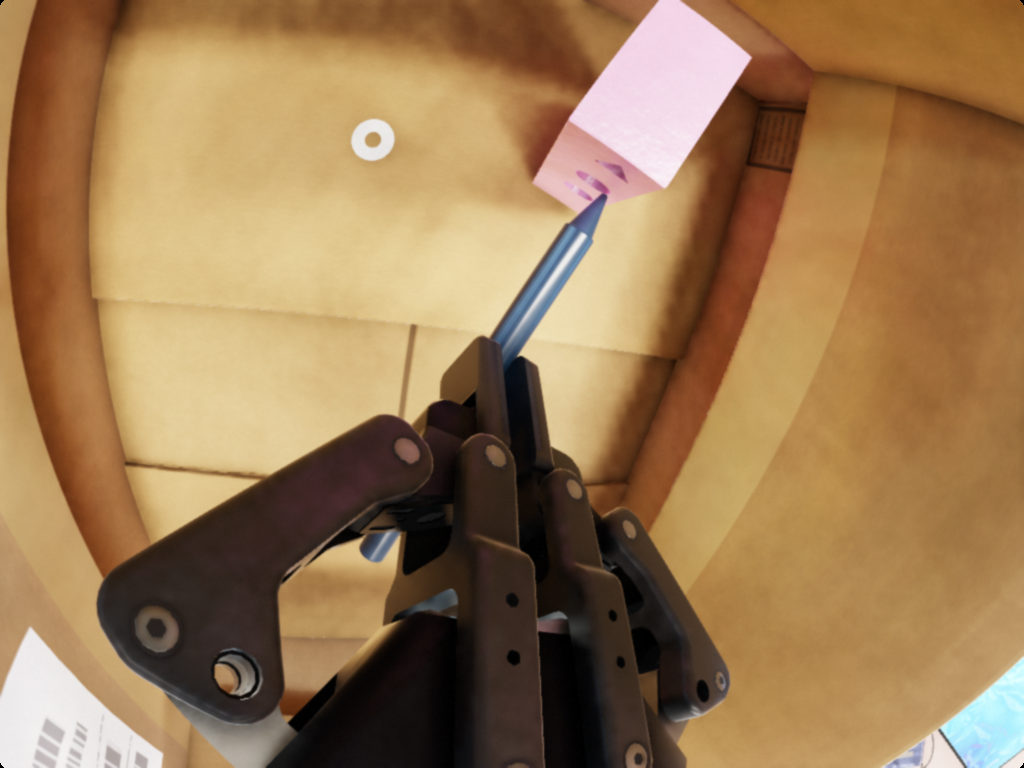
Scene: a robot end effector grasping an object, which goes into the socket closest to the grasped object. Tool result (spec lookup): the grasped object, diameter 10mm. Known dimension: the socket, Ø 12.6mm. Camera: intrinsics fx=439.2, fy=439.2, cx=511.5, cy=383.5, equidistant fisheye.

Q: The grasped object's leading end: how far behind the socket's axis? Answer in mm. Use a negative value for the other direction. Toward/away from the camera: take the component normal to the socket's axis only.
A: -6.0
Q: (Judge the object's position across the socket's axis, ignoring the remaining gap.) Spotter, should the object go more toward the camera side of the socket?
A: No
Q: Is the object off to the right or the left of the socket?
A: It's off to the right.
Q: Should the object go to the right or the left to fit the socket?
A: It should go to the left.
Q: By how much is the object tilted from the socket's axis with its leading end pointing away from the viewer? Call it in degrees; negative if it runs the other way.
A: +5
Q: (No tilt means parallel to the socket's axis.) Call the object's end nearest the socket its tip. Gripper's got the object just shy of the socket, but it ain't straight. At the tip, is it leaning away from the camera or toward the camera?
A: Away
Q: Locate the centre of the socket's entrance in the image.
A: (593, 182)
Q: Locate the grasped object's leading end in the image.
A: (605, 194)
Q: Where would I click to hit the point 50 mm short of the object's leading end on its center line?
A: (511, 334)
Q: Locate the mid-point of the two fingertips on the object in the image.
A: (490, 369)
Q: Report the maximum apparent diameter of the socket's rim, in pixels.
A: 41 px
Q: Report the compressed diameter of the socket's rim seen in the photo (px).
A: 9 px
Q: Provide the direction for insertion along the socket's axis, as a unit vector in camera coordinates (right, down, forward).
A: [0.54, -0.80, -0.25]
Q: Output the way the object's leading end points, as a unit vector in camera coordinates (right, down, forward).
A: [0.55, -0.82, -0.17]
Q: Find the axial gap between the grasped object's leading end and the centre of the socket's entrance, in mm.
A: 2.4 mm
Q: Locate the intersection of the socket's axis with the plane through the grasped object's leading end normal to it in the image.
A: (588, 188)
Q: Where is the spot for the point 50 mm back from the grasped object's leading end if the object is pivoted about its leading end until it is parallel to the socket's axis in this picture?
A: (512, 333)
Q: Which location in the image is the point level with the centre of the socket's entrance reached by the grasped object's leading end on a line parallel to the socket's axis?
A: (609, 188)
